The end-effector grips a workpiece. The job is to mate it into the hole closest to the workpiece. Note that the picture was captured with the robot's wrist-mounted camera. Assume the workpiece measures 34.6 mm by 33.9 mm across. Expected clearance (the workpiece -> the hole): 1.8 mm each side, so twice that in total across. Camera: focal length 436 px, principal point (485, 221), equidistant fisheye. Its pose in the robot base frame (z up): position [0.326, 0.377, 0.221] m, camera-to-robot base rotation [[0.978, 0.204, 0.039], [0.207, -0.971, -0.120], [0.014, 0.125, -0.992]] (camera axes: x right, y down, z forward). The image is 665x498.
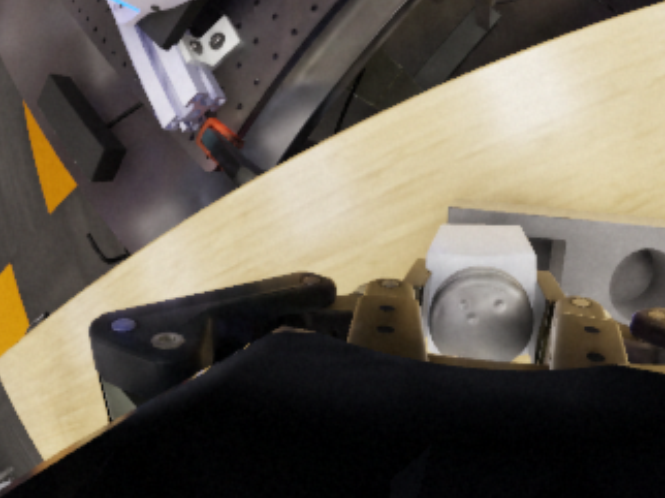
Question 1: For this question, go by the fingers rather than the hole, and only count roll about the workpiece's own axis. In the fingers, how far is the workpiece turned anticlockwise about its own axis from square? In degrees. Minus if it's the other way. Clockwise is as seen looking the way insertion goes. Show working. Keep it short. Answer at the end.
Across its leading end, its midline runs from (440, 263) to (519, 264)
Square in the fingers, that would run from (440, 259) to (519, 268)
So it's rolled about 6° anticlockwise
=> 6
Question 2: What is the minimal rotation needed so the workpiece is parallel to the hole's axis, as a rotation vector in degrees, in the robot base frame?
[-2, -1, 0]
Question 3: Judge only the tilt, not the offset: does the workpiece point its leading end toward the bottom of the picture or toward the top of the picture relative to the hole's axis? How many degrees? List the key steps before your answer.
Leading end at (480, 264)
50 mm back along its center line: (480, 305)
If it were straight, that would be at (480, 299)
The difference has a component of 6.0 px toward the bottom of the picture
At about 3.01 px/mm, that's 6.0 / 3.01 = 2.0 mm
Its tail end leans asin(2.0 / 50) = 2° that way, so its leading end points toward the top of the picture
=> 2 deg up
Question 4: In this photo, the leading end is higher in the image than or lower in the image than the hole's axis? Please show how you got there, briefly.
Leading end at (480, 264), hole at (521, 277)
Gap along the axis ≈ 11.7 mm
Pushed straight in, it lands at (479, 258)
Its miss has a component of 19.0 px toward the top of the picture
Scale that way ≈ 2.14 px/mm
Offset = 19.0 / 2.14 = 8.9 mm
=> Higher
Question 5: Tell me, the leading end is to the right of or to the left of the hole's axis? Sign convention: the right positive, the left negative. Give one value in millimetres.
-19.0
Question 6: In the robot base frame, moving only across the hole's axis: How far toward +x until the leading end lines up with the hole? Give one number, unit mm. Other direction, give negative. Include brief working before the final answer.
Move to the right ≈ 19.0 mm, along [0.98, 0.21, 0.00]
Move toward the bottom of the picture ≈ 8.9 mm, along [0.21, -0.98, 0.00]
x: 19.0 × 0.98 + 8.9 × 0.21 = 20.5 mm
=> 20.5
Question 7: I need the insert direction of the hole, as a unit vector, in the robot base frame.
[0.00, 0.00, -1.00]
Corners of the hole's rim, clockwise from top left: (484, 232), (566, 240), (555, 319), (476, 313)
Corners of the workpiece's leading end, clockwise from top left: (440, 223), (520, 225), (518, 302), (440, 301)
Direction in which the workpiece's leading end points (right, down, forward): [-0.01, -0.16, 0.99]
